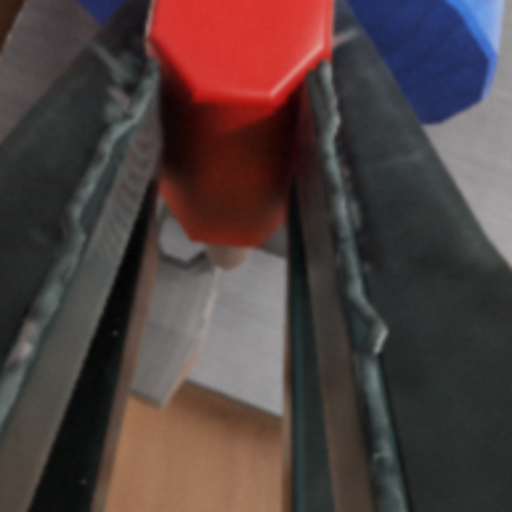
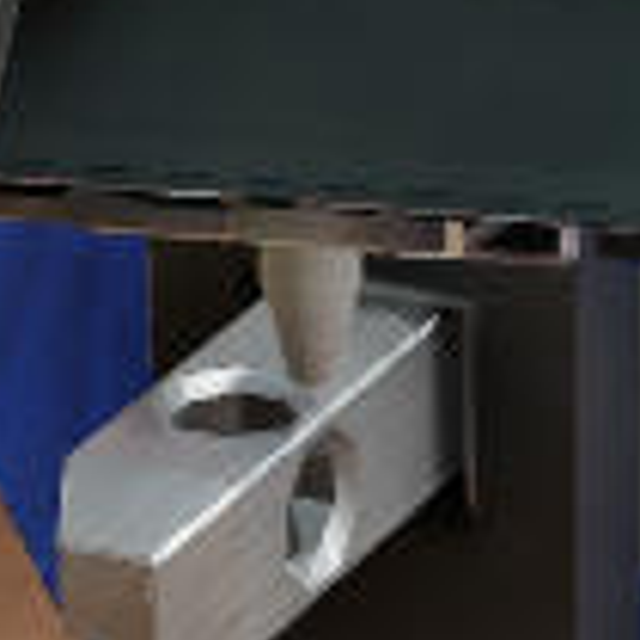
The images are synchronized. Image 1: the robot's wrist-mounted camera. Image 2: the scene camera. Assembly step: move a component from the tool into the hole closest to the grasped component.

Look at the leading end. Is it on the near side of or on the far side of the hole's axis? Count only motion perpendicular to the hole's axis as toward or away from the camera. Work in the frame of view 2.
near side
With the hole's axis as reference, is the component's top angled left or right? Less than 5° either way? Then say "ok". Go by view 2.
ok
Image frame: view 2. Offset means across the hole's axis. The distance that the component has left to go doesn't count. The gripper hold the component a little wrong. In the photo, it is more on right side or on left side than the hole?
Right side
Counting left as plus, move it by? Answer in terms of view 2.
4 mm
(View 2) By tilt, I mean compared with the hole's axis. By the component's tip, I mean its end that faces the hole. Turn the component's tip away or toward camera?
away
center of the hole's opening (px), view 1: [185, 220]
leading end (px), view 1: [227, 258]
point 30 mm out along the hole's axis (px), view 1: [181, 139]
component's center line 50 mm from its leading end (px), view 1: [239, 44]
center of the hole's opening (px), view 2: [234, 402]
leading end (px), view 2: [311, 382]
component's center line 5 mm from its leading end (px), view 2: [311, 295]
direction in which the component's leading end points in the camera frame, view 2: [-0.01, 0.92, 0.39]
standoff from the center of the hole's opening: 3 mm
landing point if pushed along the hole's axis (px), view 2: [312, 438]
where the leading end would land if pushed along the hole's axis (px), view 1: [226, 265]
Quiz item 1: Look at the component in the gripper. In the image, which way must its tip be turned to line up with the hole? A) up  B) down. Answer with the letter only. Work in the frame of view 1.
A
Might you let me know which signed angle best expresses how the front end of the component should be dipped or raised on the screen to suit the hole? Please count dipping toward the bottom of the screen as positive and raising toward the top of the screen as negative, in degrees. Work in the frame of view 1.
-6°
